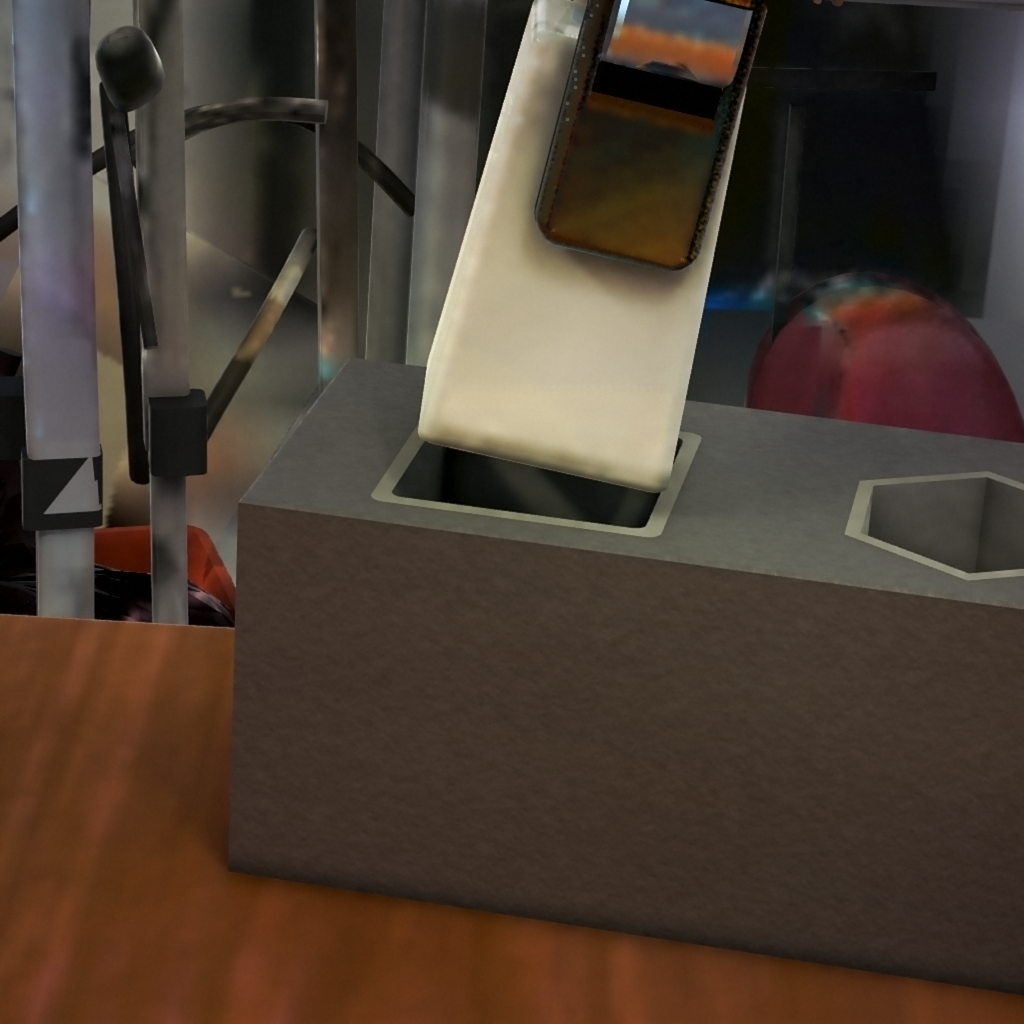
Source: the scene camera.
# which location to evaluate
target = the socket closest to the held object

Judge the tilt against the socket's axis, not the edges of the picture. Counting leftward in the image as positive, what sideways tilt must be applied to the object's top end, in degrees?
9.5°

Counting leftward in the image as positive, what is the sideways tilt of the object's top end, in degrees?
-9.5°

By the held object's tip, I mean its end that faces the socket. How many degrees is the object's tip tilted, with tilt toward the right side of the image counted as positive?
-9.5°

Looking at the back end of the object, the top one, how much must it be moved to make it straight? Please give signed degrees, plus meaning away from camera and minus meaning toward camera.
-3.3°

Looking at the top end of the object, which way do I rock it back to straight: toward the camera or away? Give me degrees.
Toward the camera, 3.3°
